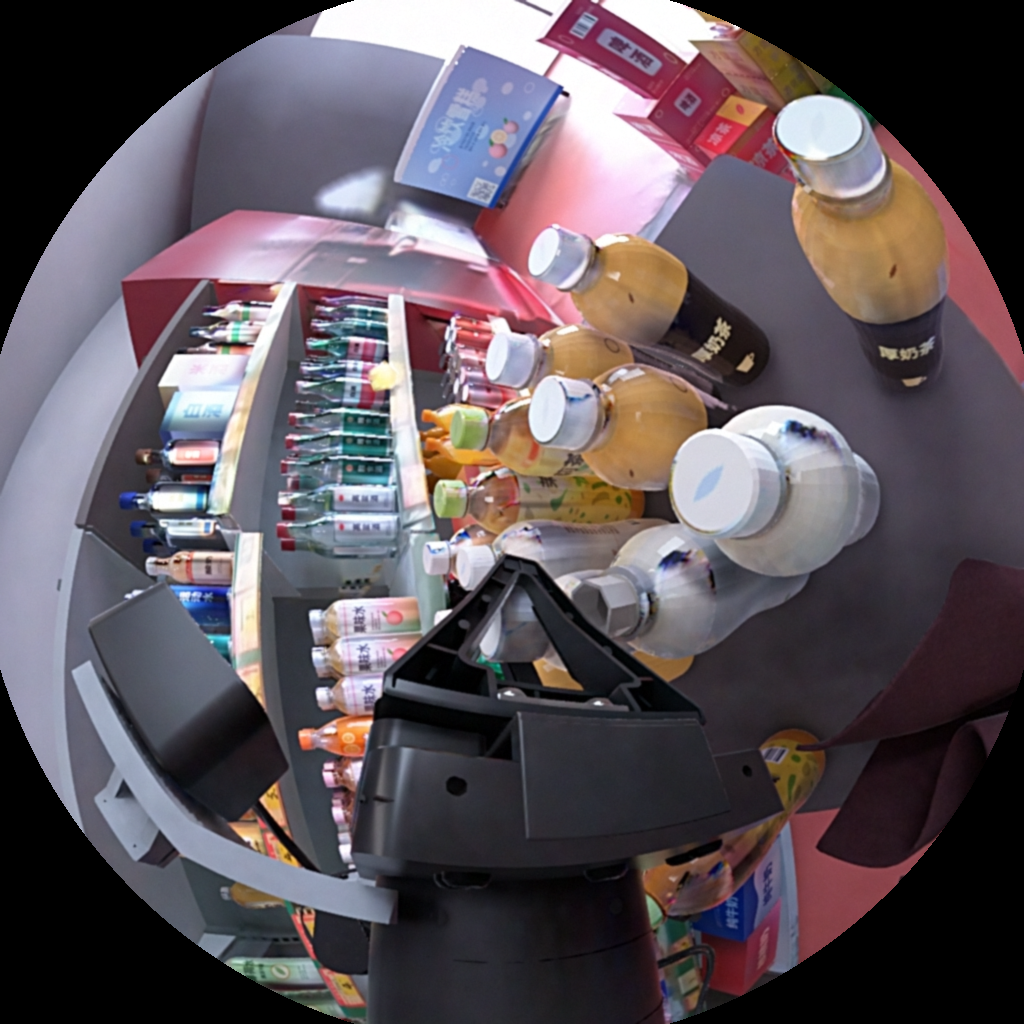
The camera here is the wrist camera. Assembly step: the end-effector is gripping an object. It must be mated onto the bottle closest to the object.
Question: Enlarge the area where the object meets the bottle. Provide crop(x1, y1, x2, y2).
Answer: crop(450, 560, 660, 770)
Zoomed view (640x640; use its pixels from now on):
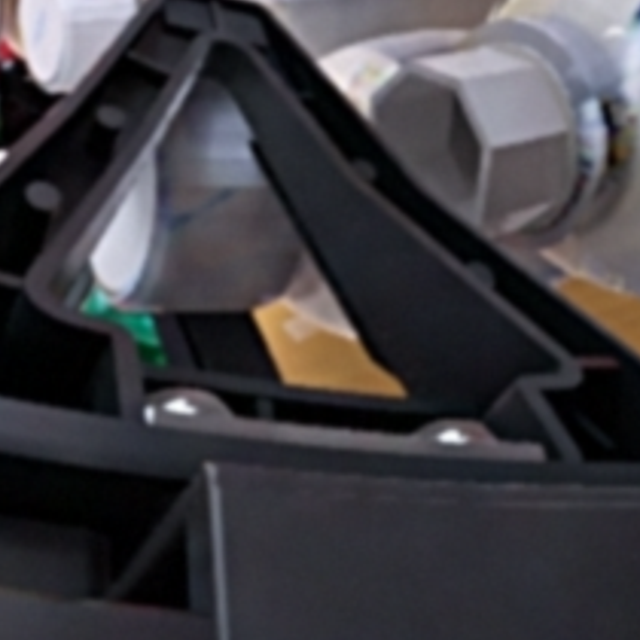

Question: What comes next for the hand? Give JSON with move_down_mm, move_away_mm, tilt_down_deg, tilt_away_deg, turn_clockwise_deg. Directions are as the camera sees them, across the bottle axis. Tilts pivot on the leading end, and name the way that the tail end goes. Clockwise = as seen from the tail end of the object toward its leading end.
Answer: {"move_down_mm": 0.2, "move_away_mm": -3.9, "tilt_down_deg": 9, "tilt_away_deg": -6, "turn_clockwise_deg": 0}
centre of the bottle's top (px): (423, 154)
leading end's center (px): (257, 182)
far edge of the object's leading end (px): (207, 192)
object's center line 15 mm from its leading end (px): (140, 181)
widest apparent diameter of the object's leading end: 252 px
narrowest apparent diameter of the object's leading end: 110 px
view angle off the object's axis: 65 degrees
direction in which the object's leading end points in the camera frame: [0.93, 0.12, 0.36]
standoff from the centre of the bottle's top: 23.2 mm
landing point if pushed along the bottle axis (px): (403, 156)
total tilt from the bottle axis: 11 degrees
